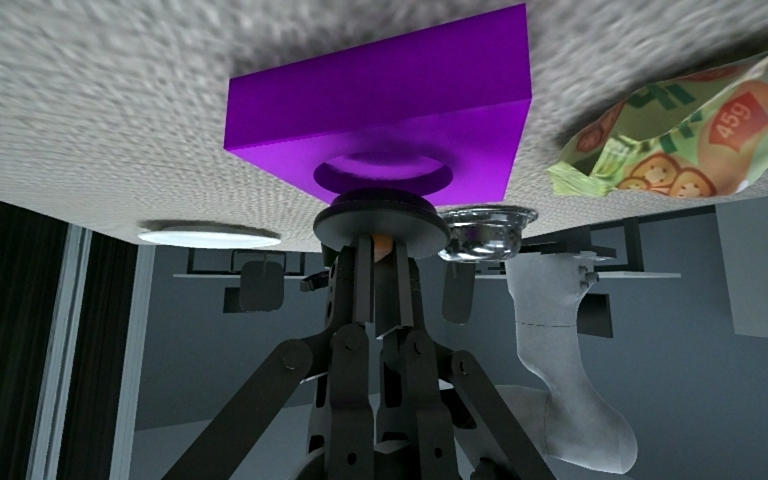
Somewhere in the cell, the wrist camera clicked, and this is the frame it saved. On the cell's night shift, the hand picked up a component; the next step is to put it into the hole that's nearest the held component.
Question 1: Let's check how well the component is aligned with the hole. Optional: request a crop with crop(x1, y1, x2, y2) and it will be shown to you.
crop(220, 70, 490, 340)
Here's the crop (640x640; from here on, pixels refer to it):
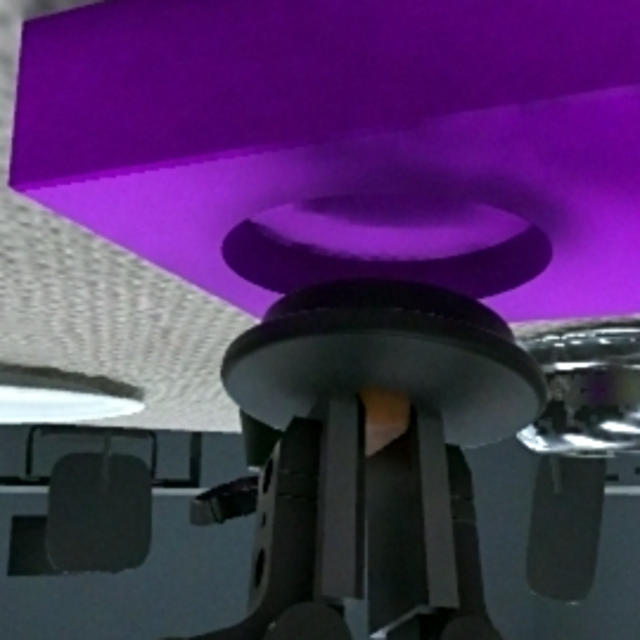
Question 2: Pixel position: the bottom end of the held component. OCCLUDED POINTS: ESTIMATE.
(387, 343)
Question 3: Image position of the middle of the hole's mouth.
(387, 263)
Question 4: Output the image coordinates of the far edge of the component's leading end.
(385, 390)
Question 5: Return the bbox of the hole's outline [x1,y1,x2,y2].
[221, 193, 551, 308]
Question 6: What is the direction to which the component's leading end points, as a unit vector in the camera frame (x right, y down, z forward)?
[0.07, -0.93, 0.36]
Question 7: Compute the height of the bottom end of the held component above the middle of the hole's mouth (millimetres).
15.5 mm
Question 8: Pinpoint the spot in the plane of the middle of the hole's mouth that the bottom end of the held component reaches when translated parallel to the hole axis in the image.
(388, 265)
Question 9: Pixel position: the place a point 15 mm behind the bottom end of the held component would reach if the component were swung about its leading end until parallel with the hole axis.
(387, 421)
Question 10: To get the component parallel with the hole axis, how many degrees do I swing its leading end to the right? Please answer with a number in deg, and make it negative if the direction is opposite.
-3.8
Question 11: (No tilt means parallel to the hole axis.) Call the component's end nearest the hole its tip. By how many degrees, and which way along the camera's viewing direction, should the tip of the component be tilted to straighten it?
12.9° toward the camera
